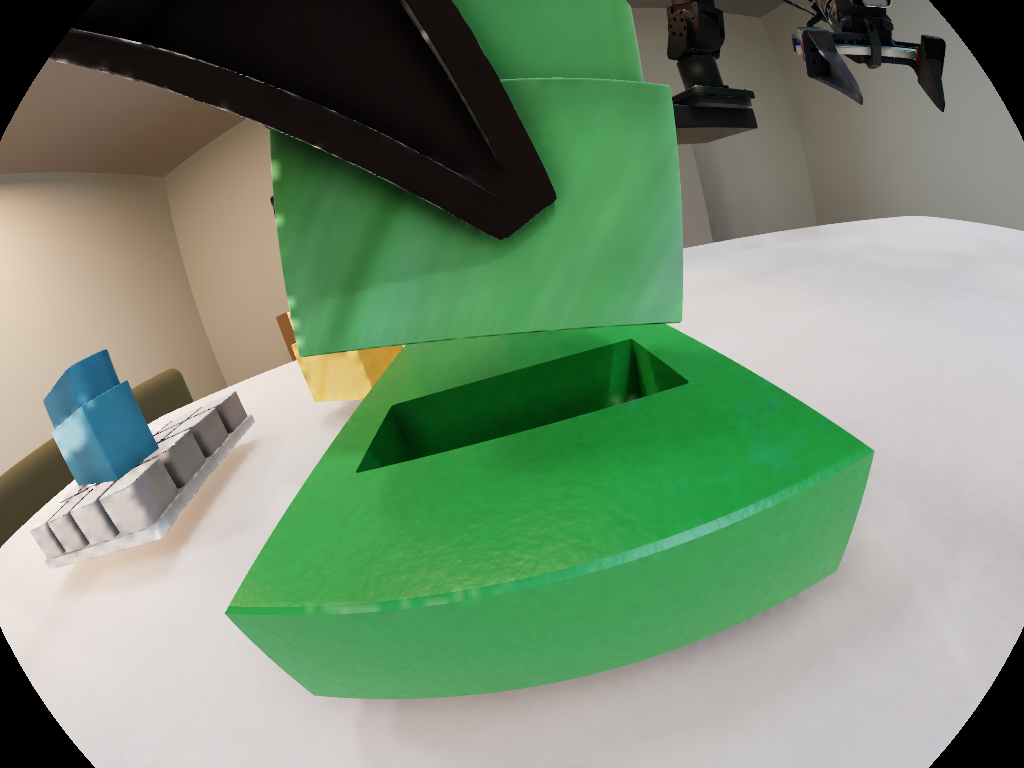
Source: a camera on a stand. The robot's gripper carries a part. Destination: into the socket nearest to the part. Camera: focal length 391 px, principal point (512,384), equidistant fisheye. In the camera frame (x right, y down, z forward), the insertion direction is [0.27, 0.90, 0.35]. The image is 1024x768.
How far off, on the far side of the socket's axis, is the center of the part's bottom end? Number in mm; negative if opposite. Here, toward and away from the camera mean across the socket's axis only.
-3
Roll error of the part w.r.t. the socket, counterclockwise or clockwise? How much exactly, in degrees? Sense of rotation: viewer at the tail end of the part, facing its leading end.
1° clockwise
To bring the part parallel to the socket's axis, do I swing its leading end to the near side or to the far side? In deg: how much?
1° to the near side
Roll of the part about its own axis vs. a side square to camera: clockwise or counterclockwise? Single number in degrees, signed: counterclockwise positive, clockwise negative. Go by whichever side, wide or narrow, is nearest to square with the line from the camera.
-2
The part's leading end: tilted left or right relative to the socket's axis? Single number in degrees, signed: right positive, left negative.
-11
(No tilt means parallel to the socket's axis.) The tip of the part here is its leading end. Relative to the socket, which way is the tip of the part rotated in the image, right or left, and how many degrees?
Left, 11 degrees
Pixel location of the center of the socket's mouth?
(513,396)
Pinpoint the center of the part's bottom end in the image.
(488,316)
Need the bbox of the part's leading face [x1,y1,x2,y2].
[297, 293, 684, 358]
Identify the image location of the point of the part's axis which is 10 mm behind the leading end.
(483,262)
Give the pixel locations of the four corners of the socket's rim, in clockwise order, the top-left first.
(391,405), (631,338), (690,382), (354,473)
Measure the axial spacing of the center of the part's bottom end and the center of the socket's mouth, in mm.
18
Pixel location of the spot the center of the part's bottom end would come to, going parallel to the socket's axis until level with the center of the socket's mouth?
(514,403)
